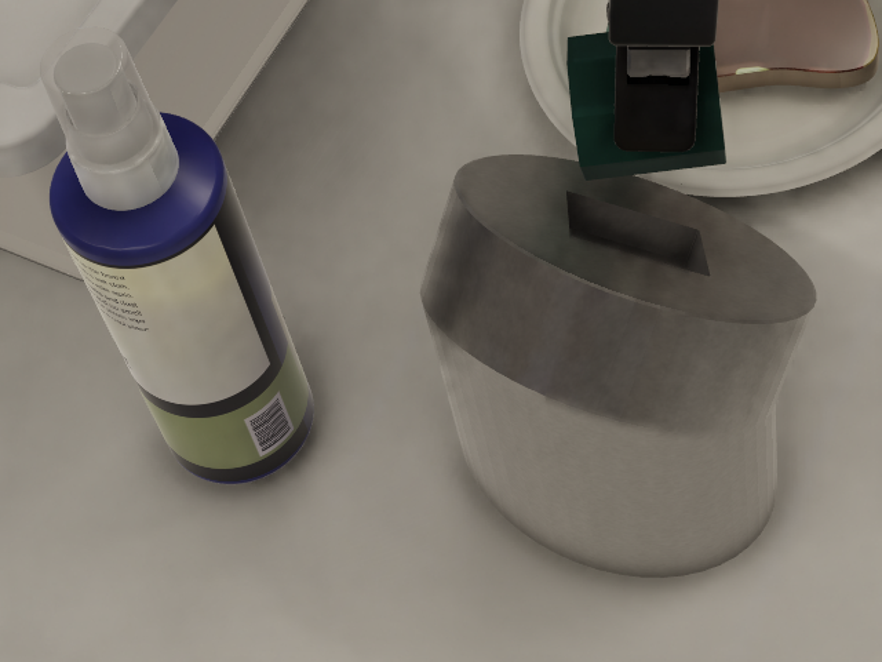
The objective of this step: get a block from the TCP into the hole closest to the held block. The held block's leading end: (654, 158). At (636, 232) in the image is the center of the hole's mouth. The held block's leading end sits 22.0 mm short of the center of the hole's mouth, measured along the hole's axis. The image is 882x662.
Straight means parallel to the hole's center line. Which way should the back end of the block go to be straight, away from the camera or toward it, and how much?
Away from the camera, 17 degrees.
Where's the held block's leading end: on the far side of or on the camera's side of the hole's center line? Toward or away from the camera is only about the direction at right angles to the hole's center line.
Far side
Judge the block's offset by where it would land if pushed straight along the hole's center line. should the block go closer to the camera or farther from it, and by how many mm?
closer to the camera, 3 mm
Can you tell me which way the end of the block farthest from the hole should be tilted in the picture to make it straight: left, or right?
Right
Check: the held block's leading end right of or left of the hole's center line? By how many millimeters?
2 mm left
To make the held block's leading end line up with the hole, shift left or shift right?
Right
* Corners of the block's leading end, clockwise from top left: (584, 150), (723, 133), (727, 166), (584, 183)
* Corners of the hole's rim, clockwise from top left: (566, 190), (699, 229), (710, 277), (569, 235)
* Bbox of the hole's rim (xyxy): [566, 190, 710, 277]
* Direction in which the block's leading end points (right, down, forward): [0.17, 0.82, 0.55]
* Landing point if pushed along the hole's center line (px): (630, 227)
